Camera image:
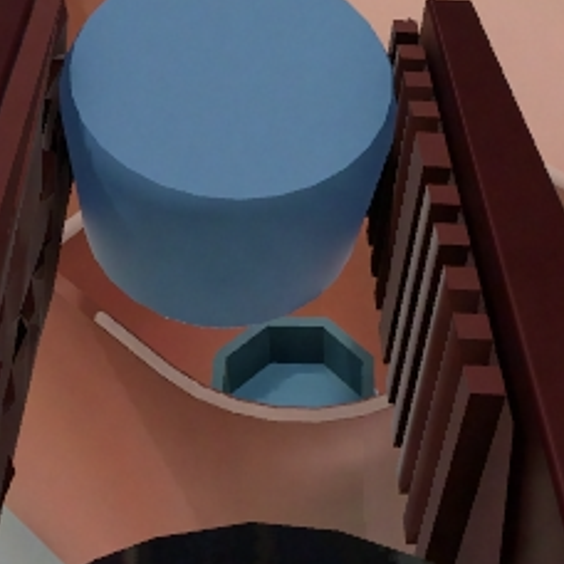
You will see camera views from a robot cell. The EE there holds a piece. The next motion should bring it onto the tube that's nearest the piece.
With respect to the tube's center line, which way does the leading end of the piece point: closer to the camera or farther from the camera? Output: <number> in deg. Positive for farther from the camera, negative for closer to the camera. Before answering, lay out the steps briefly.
If it were straight, the piece would be seen about 42° from end-on
It's seen about 35° from end-on
Its top leans 42 - 35 = 7° closer to the camera, so its leading end points farther from the camera
Final answer: 7
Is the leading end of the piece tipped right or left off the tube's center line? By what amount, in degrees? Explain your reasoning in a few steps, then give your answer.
Leading end at (220,217)
20 mm back along its center line: (231,76)
If it were straight, that would be at (201,56)
The difference has a component of 28.6 px right
At about 12.16 px/mm, that's 28.6 / 12.16 = 2.4 mm
Its top leans asin(2.4 / 20) = 7° that way, so its leading end points left
Final answer: Left, 7°
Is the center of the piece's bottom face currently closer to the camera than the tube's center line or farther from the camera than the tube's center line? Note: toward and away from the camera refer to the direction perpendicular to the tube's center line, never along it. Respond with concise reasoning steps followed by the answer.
Leading end at (220,217), tube at (292,383)
Gap along the axis ≈ 33.3 mm
Pushed straight on, it lands at (244,408)
Its miss has a component of 20.7 px closer to the camera
Scale that way ≈ 7.36 px/mm
Offset = 20.7 / 7.36 = 2.8 mm
Final answer: Closer
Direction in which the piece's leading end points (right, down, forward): [-0.06, 0.64, 0.77]
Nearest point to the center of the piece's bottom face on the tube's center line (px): (280,190)
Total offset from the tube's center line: 6.6 mm
